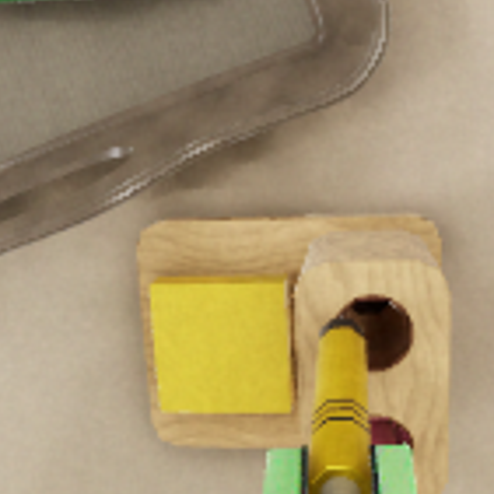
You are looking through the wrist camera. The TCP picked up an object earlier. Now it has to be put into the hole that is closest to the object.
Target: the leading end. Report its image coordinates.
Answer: (342, 336)

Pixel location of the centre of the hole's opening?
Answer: (373, 334)

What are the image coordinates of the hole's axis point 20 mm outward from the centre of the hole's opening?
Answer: (375, 354)

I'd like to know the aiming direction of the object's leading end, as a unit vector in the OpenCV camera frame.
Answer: [-0.01, -0.27, 0.96]

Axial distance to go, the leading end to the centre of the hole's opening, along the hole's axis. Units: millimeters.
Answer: Can't tell exactly from this far: about 0 to 6 mm. A closer look would settle it.

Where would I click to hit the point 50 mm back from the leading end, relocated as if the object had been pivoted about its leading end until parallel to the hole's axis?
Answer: (340, 398)

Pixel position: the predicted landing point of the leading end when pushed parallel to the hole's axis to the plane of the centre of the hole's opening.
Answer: (342, 334)

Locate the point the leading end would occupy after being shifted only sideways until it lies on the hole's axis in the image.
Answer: (373, 336)

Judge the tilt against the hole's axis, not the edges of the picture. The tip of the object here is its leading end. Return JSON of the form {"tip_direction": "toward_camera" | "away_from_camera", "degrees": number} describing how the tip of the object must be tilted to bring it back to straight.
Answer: {"tip_direction": "away_from_camera", "degrees": 9}

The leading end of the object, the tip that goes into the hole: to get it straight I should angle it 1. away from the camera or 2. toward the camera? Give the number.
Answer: 1
